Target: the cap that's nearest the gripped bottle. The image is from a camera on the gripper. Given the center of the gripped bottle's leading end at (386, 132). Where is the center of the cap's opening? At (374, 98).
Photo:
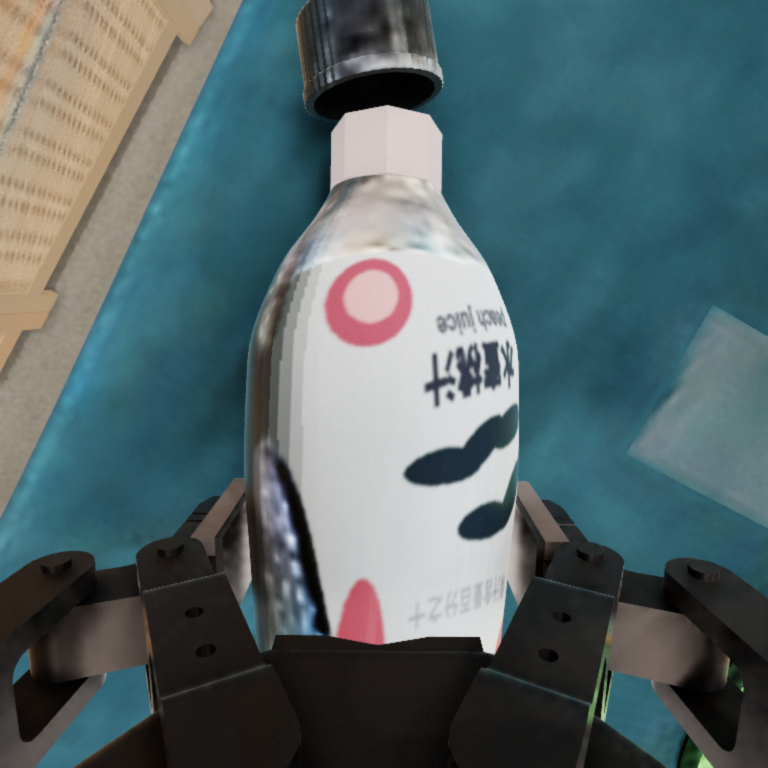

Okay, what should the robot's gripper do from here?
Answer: Tilt the gripped bottle's rear end 9 deg to the right and 9 deg further from the camera, pivoting on its leading end. Move the gripped bottle 2 mm to the left and 7 mm nearer to the camera. Then guide it straight in.
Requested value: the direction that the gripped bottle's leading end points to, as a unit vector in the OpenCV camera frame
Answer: [0.01, -1.00, 0.00]
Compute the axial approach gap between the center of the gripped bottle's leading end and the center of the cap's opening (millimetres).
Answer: 6
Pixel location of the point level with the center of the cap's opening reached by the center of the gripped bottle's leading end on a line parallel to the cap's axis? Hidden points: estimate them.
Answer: (383, 107)
